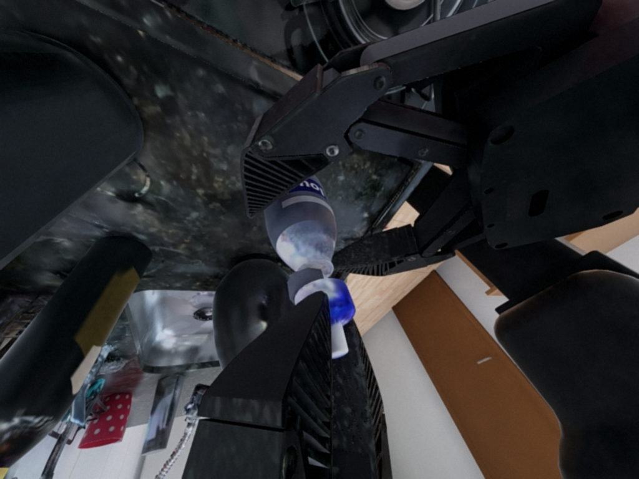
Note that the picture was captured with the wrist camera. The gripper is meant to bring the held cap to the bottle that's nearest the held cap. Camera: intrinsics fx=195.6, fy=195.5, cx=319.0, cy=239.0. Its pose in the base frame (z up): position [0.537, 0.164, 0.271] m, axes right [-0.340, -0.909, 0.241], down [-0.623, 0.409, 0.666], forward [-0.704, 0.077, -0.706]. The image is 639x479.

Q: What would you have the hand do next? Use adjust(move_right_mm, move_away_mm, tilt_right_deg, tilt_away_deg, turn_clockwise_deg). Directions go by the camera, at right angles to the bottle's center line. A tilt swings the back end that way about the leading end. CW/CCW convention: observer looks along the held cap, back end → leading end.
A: adjust(-6.1, 7.4, 0, 0, 0)
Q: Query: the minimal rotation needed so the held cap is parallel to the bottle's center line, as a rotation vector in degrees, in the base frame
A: [0, -1, 0]
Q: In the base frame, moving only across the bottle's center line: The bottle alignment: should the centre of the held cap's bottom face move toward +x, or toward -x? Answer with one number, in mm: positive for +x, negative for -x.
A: -6
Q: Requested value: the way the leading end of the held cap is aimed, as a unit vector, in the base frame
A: [-0.01, -0.01, -1.00]
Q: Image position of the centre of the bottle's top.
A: (310, 295)
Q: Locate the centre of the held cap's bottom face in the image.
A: (321, 294)
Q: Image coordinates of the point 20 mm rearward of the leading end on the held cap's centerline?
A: (331, 330)
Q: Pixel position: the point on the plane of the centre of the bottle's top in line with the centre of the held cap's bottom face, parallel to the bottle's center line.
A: (318, 286)
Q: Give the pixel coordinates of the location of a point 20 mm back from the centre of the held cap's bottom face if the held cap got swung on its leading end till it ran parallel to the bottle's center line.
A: (331, 330)
